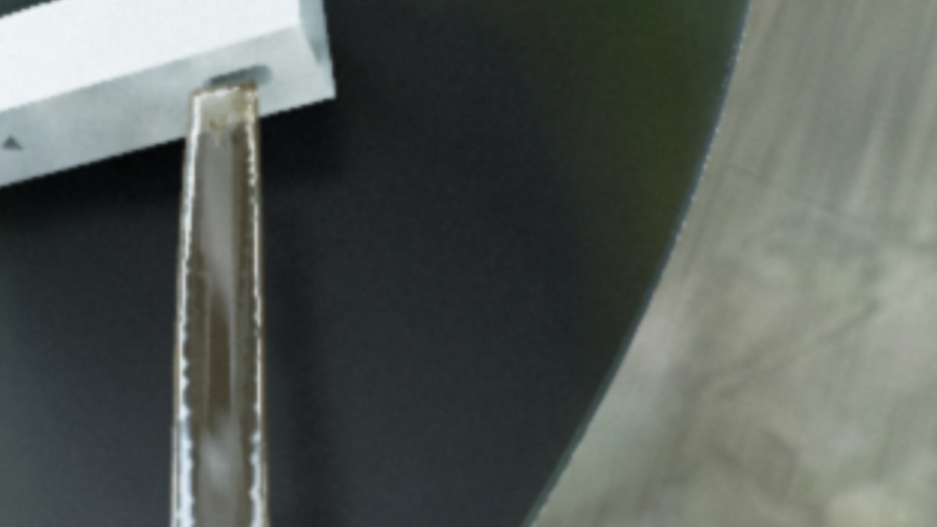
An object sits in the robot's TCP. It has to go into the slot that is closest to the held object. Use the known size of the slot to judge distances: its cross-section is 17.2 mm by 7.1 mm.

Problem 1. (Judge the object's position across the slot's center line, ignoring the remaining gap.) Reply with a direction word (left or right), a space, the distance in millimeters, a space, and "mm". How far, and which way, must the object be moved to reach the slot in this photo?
right 3 mm
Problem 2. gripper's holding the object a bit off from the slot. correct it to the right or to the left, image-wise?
to the right
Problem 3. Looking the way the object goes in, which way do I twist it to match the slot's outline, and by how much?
Counterclockwise, 8°
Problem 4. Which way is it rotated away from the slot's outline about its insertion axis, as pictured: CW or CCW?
CW
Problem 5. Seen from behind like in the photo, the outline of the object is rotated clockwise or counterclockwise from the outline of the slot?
clockwise
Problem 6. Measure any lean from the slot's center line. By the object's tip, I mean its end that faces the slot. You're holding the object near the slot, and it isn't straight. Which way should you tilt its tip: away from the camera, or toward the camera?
toward
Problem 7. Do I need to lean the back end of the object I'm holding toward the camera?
No.
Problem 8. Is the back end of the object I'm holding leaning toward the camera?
Yes.
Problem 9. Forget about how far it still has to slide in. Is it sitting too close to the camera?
Yes
